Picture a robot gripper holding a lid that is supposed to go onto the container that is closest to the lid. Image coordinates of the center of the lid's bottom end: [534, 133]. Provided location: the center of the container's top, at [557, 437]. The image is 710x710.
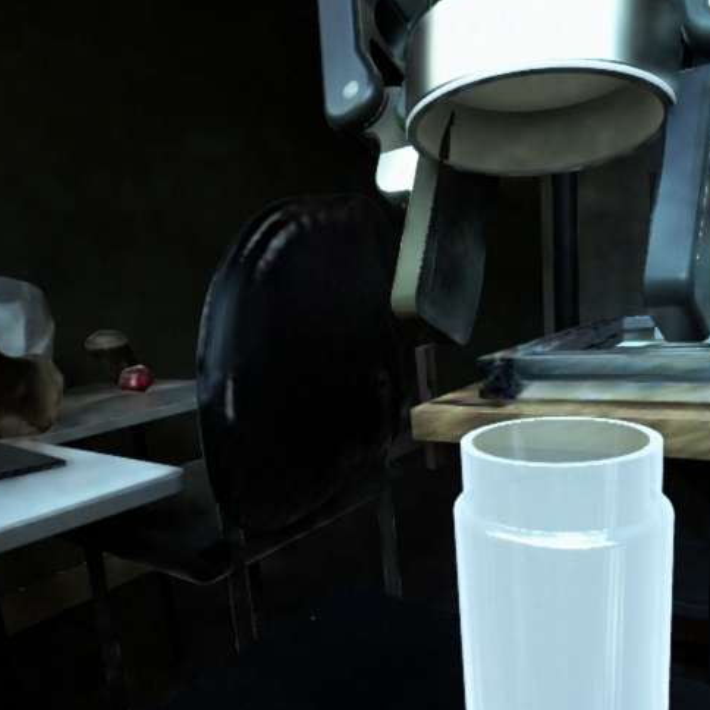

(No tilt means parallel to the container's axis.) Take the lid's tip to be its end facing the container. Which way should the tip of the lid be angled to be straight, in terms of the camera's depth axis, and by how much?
Away from the camera, 9°
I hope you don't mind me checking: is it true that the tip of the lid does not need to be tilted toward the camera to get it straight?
Yes
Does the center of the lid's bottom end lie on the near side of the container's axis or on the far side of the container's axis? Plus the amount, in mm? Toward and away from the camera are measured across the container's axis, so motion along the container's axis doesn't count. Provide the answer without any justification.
5.7 mm to the near side
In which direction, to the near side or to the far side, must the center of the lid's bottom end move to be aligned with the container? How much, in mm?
5.7 mm to the far side
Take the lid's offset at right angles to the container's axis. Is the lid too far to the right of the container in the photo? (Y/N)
N
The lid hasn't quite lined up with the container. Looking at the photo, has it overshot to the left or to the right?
It has overshot to the left.
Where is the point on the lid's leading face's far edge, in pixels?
[536, 176]
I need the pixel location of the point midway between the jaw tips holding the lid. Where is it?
[537, 335]
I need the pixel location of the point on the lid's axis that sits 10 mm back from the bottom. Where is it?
[536, 71]
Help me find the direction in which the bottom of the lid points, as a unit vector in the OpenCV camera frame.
[0.00, 1.00, 0.09]
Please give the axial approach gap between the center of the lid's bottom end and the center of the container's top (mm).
54.5
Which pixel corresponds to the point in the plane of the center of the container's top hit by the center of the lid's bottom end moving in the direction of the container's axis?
[543, 444]
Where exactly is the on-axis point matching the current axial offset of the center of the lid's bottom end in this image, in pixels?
[551, 139]
